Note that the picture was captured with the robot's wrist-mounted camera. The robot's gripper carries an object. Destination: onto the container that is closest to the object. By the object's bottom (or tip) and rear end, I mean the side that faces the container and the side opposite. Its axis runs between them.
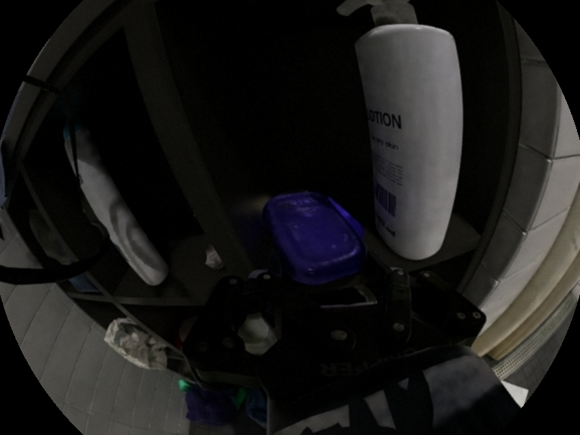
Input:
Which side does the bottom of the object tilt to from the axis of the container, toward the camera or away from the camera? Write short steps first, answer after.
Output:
Bottom at (310, 231)
10 mm back along its center line: (311, 222)
If it were straight, that would be at (308, 222)
The difference has a component of 0.4 px toward the camera
At about 0.69 px/mm, that's 0.4 / 0.69 = 0.6 mm
Its rear end leans asin(0.6 / 10) = 3° that way, so its bottom points away from the camera
Answer: Away
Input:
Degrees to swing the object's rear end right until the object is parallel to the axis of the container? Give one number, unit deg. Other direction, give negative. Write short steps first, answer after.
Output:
Bottom at (310, 231)
10 mm back along its center line: (311, 222)
If it were straight, that would be at (308, 222)
The difference has a component of 3.1 px right
At about 1.16 px/mm, that's 3.1 / 1.16 = 2.7 mm
Its rear end leans asin(2.7 / 10) = 16° that way, so its bottom points left
Answer: -16
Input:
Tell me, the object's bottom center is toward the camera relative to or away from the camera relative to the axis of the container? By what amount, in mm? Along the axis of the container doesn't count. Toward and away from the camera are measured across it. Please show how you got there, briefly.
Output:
Bottom at (310, 231), container at (314, 221)
Gap along the axis ≈ 14.5 mm
Pushed straight on, it lands at (313, 243)
Its miss has a component of 20.3 px toward the camera
Scale that way ≈ 0.64 px/mm
Offset = 20.3 / 0.64 = 31.7 mm
Answer: Toward, 31.7 mm
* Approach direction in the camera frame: [0.24, 0.80, 0.55]
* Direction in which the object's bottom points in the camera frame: [-0.03, 0.79, 0.61]
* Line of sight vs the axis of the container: 53°
